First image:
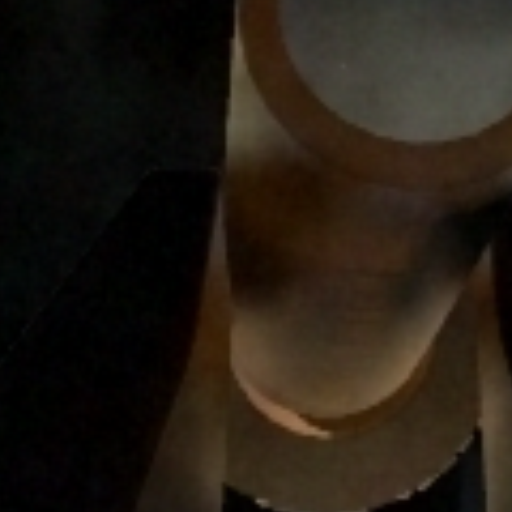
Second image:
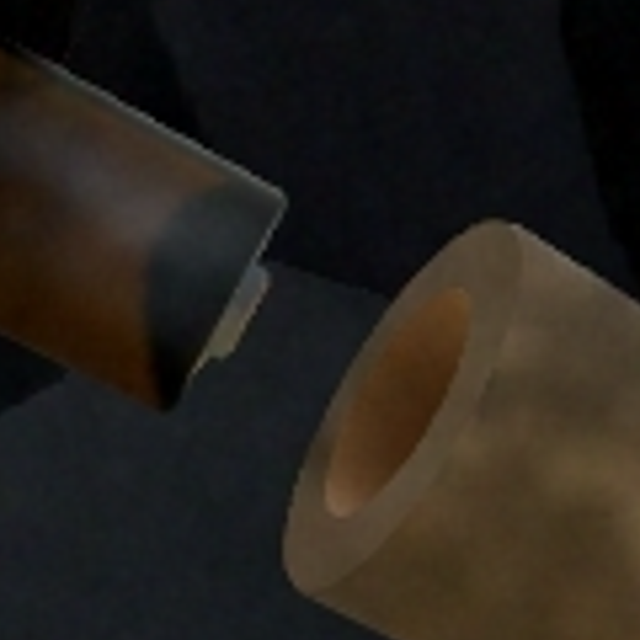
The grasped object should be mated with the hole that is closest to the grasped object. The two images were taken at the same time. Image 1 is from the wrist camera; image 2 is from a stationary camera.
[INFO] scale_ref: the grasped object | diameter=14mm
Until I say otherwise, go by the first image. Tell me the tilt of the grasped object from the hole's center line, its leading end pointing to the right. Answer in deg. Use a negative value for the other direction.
-8

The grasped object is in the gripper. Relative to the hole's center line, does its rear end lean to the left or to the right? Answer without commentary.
Right

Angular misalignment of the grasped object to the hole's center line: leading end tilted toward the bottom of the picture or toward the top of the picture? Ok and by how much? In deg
8° down

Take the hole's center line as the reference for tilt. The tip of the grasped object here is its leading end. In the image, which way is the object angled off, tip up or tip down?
Tip down
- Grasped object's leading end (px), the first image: [323, 302]
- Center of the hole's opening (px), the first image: [330, 316]
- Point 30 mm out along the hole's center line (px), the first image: [295, 279]
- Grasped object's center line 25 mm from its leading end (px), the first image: [358, 191]
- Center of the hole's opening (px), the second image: [395, 400]
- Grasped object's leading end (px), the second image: [249, 318]
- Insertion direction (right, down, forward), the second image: [0.79, 0.47, 0.39]
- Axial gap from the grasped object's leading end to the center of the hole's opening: 9.7 mm
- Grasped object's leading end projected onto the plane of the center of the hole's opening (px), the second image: [393, 400]
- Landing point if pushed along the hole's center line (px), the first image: [333, 313]
